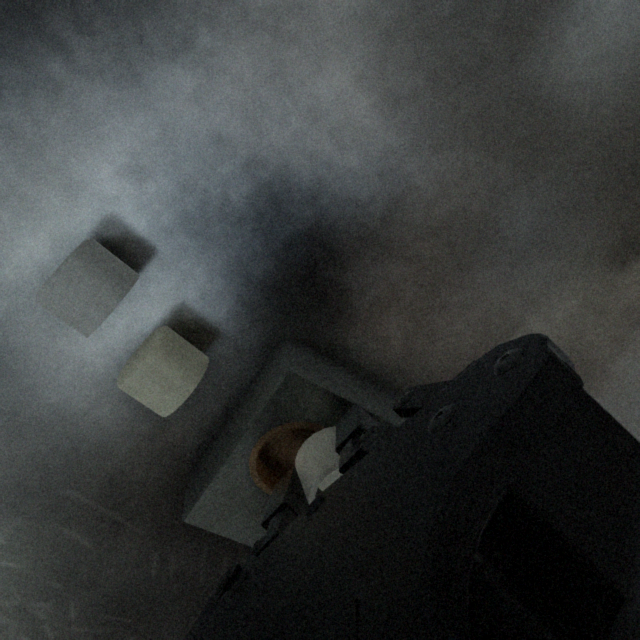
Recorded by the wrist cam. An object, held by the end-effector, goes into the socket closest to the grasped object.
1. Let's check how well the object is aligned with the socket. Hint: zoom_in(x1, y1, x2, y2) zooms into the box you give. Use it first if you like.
zoom_in(170, 300, 440, 570)
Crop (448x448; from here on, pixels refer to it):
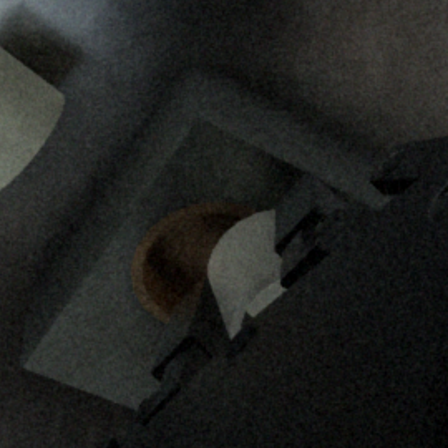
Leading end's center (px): (265, 258)
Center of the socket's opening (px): (211, 269)
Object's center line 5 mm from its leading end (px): (275, 279)
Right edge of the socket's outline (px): (278, 254)
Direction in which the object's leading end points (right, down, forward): [-0.27, -0.36, 0.89]
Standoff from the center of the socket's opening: 3 mm
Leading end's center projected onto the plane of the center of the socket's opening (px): (262, 245)

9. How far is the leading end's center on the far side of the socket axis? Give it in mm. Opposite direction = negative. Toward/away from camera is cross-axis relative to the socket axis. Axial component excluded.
-2

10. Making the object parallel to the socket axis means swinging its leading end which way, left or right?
Right

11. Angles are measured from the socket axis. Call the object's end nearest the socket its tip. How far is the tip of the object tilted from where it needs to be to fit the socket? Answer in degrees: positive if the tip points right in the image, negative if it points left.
-8°
